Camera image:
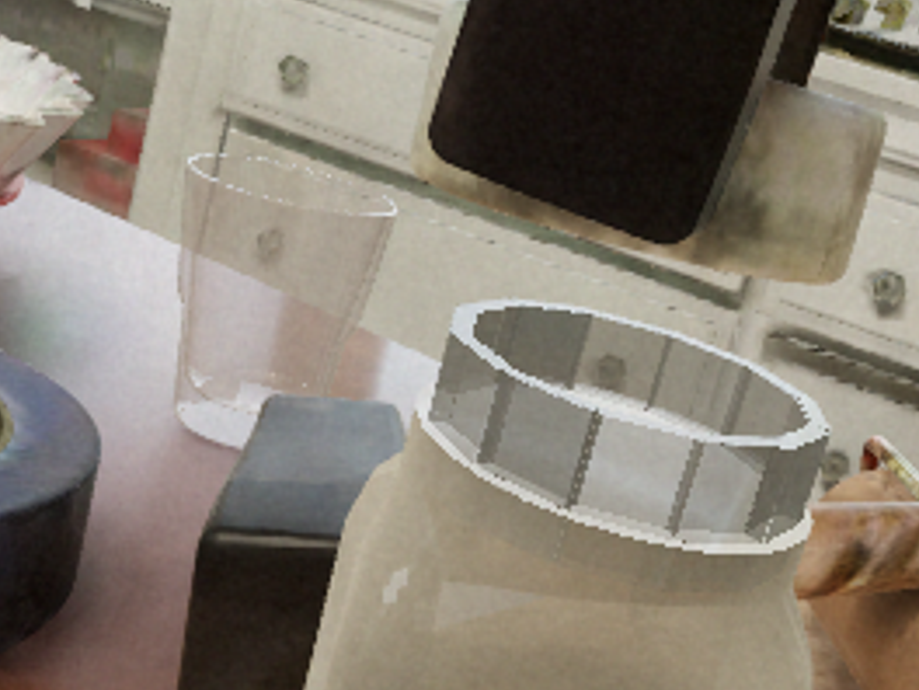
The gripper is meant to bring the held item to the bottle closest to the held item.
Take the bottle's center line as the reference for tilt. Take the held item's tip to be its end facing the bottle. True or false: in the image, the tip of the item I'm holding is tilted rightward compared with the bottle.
True

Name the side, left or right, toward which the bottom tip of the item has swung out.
right

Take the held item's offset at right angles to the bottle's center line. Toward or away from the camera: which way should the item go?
Toward the camera

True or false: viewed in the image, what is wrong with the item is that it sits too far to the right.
False

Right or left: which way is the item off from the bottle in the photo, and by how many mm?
Left, 5.1 mm

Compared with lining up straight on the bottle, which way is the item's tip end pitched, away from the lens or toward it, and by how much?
Toward the lens, 5°

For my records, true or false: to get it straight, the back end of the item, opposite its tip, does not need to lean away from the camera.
True

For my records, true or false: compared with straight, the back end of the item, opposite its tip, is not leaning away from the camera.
False
